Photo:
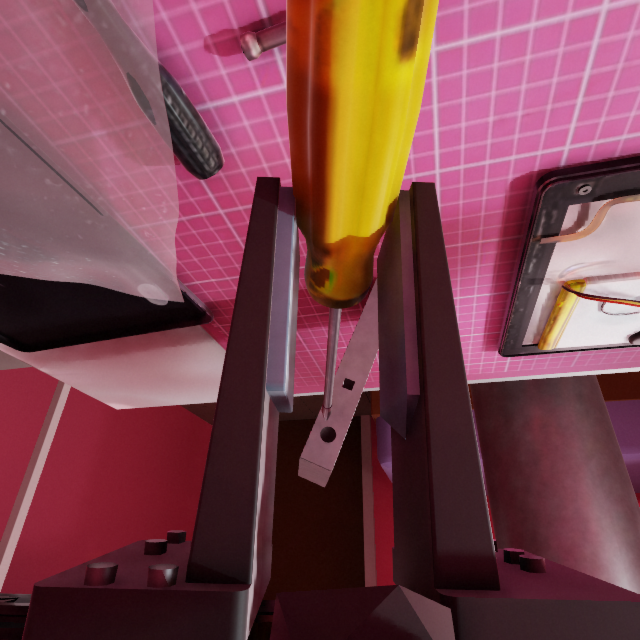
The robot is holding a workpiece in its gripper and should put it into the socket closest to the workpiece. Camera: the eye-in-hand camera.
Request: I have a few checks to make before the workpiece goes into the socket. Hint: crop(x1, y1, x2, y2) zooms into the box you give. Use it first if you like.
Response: crop(270, 380, 370, 480)
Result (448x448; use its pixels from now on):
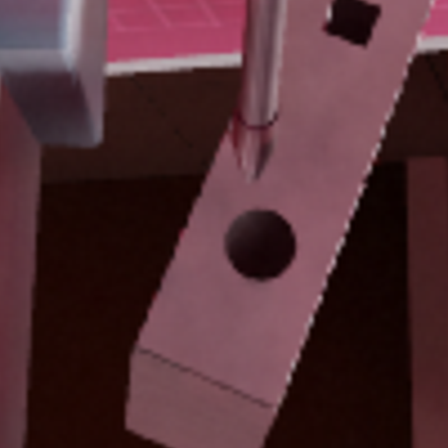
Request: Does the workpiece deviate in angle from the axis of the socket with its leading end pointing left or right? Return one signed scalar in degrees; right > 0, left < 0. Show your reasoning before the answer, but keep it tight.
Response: Leading end at [251, 172]
30 mm back along its center line: [260, 49]
If it were straight, that would be at [279, 61]
The difference has a component of 21.3 px left
At about 11.98 px/mm, that's 21.3 / 11.98 = 1.8 mm
Its tail end leans asin(1.8 / 30) = 3° that way, so its leading end points right
Final answer: 3
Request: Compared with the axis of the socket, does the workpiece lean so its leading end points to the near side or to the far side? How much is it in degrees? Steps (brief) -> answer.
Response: Leading end at [251, 172]
30 mm back along its center line: [260, 49]
If it were straight, that would be at [279, 61]
The difference has a component of 6.6 px to the far side
At about 11.26 px/mm, that's 6.6 / 11.26 = 0.6 mm
Its tail end leans asin(0.6 / 30) = 1° that way, so its leading end points to the near side
Final answer: near side, 1°
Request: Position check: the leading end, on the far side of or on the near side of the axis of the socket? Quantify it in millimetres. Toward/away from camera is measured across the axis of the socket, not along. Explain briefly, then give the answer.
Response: Leading end at [251, 172], socket at [260, 244]
Gap along the axis ≈ 15.7 mm
Pushed straight in, it lands at [240, 218]
Its miss has a component of 18.7 px to the far side
Scale that way ≈ 9.52 px/mm
Offset = 18.7 / 9.52 = 2.0 mm
Final answer: far side, 2.0 mm
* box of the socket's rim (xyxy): [224, 208, 296, 280]
